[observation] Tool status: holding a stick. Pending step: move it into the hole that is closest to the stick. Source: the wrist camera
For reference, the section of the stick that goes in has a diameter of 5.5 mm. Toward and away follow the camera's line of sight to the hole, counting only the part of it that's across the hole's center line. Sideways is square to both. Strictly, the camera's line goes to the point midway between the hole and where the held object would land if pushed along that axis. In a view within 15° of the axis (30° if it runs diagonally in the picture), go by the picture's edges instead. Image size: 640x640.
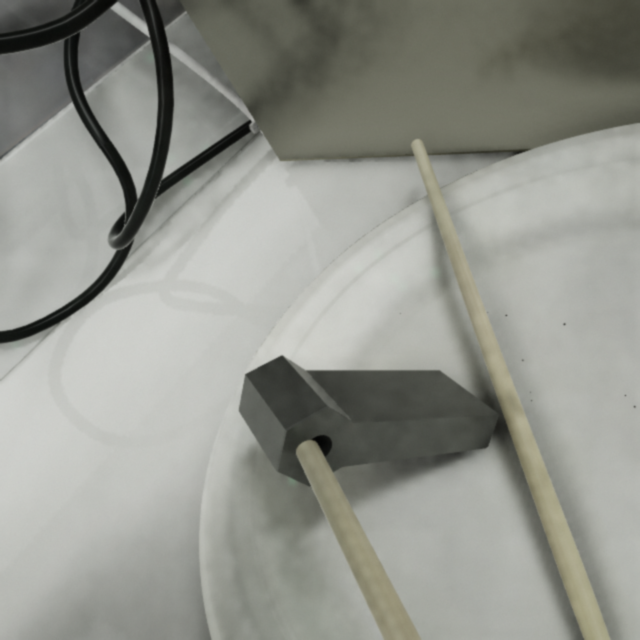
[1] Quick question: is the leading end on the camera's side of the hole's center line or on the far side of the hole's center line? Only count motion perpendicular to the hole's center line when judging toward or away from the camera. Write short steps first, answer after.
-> Leading end at (306,448), hole at (318,448)
Gap along the axis ≈ 2.4 mm
Pushed straight in, it lands at (302,442)
Its miss has a component of 14.5 px towards the camera
Scale that way ≈ 3.06 px/mm
Offset = 14.5 / 3.06 = 4.7 mm
=> camera's side

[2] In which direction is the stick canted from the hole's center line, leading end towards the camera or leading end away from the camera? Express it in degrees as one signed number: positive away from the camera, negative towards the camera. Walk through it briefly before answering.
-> Leading end at (306,448)
30 mm back along its center line: (357,551)
If it were straight, that would be at (372,537)
The difference has a component of 1.4 px away from the camera
At about 3.27 px/mm, that's 1.4 / 3.27 = 0.4 mm
Its rear end leans asin(0.4 / 30) = 1° that way, so its leading end points towards the camera
=> -1

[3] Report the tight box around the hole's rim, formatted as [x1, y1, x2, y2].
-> [304, 435, 332, 461]

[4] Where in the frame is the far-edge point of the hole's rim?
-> (325,456)

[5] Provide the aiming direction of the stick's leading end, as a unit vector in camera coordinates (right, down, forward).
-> [-0.34, -0.46, 0.82]

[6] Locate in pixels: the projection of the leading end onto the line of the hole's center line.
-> (322,453)

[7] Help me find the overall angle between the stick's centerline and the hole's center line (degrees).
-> 7°
